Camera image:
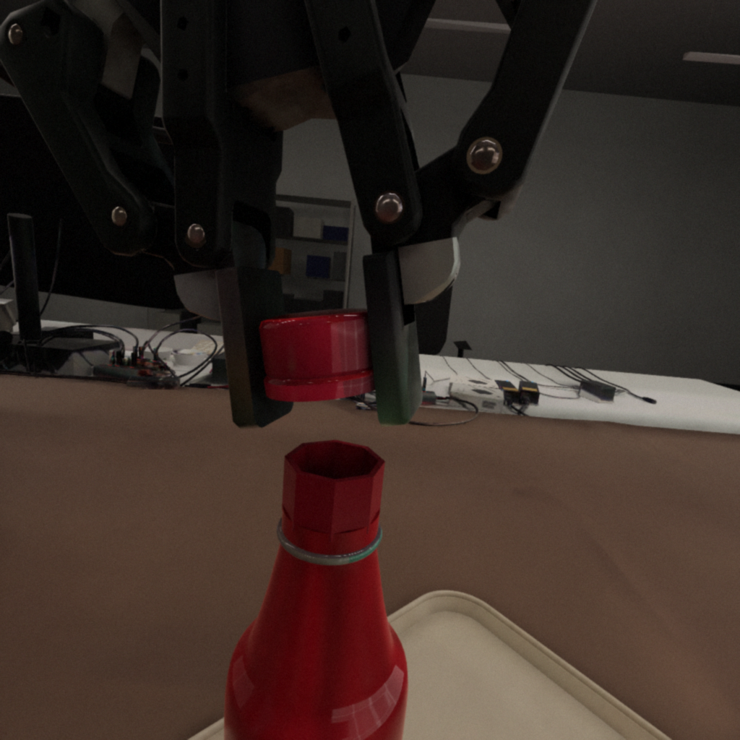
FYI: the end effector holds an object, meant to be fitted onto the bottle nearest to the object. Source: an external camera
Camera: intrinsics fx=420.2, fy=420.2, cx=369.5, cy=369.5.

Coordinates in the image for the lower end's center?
x=327, y=386
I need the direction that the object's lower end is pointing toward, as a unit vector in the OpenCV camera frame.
[0.09, 0.98, 0.17]
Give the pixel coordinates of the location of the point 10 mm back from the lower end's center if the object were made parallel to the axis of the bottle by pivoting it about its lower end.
x=330, y=345
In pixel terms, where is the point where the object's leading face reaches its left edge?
x=266, y=392
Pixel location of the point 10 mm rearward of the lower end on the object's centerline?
x=323, y=345
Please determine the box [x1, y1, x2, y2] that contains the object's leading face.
[265, 374, 388, 401]
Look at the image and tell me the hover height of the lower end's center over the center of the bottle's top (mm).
17
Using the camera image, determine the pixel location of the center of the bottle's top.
x=335, y=458
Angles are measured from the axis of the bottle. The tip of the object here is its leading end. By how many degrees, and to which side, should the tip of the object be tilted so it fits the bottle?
10.1° to the left
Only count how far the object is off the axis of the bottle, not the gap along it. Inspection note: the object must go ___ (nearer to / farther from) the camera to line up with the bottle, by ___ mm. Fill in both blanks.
Nearer to, 4 mm
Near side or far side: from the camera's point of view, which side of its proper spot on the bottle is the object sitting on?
Far side
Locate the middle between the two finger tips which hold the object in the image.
x=333, y=414
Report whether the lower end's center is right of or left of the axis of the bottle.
left
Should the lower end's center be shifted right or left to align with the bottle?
right
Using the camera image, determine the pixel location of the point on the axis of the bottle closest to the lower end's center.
x=340, y=391
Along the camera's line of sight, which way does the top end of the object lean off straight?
Away from the camera
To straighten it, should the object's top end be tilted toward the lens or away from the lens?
Toward the lens, 3.1 degrees.
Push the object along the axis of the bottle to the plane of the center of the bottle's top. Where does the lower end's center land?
x=323, y=451
